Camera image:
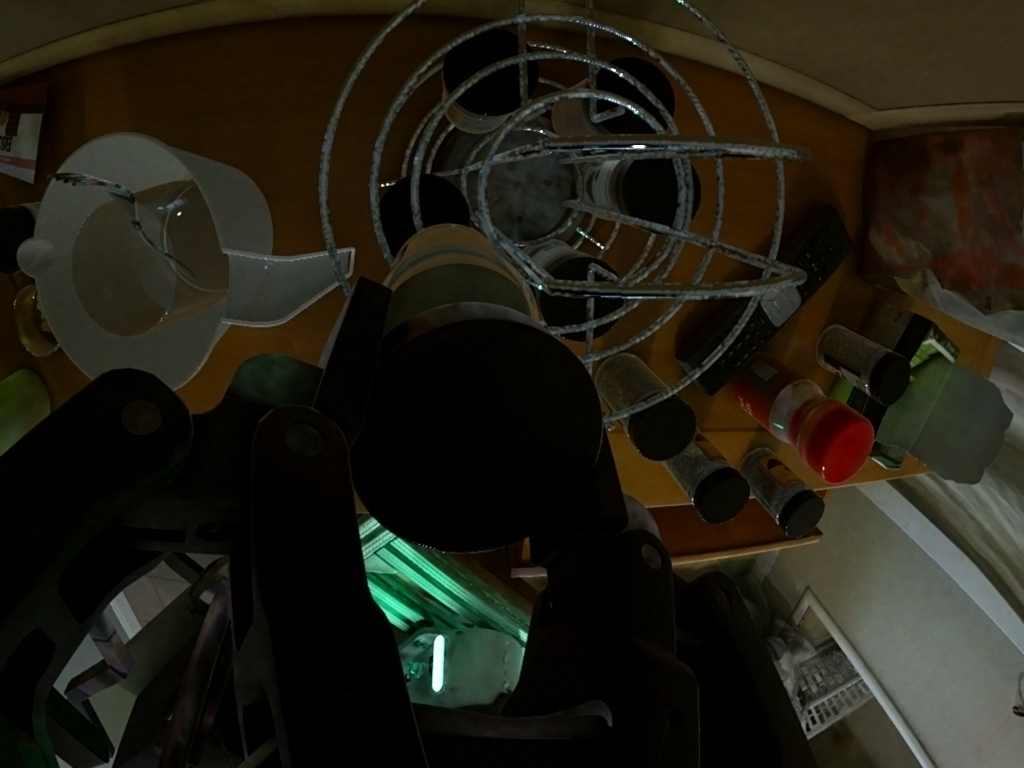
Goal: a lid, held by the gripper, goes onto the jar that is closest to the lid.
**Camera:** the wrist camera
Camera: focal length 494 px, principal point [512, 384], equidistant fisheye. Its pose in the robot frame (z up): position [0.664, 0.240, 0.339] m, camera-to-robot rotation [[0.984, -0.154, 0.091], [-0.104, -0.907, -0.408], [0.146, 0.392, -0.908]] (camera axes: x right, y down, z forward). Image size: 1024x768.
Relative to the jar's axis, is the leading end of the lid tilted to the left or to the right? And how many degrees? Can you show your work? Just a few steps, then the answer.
Leading end at [466, 419]
10 mm back along its center line: [477, 444]
If it were straight, that would be at [470, 446]
The difference has a component of 7.3 px to the right
At about 5.88 px/mm, that's 7.3 / 5.88 = 1.2 mm
Its back end leans asin(1.2 / 10) = 7° that way, so its leading end points to the left
So: 7° left
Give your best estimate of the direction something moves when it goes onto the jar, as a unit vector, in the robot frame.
[0.00, 0.00, -1.00]
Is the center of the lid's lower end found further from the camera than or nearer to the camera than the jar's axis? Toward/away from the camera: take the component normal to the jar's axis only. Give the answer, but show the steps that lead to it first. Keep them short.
Leading end at [466, 419], jar at [455, 333]
Gap along the axis ≈ 36.5 mm
Pushed straight on, it lands at [458, 354]
Its miss has a component of 20.8 px further from the camera
Scale that way ≈ 3.74 px/mm
Offset = 20.8 / 3.74 = 5.6 mm
So: Further
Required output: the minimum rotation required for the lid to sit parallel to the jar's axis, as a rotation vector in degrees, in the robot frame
[1, -7, 0]
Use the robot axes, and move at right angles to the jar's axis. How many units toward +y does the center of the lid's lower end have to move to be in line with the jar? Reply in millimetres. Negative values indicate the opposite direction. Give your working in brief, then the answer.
Move to the right ≈ 0.1 mm, along [1.00, -0.02, 0.00]
Move further from the camera ≈ -5.6 mm, along [-0.02, -1.00, 0.00]
y: 0.1 × -0.02 + -5.6 × -1.0 = 5.6 mm
So: +5.6
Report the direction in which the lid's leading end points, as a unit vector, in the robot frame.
[-0.12, -0.01, -0.99]
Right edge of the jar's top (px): [528, 324]
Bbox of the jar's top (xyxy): [382, 260, 528, 400]
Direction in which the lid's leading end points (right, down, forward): [-0.27, -0.36, 0.89]
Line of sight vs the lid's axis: 28°
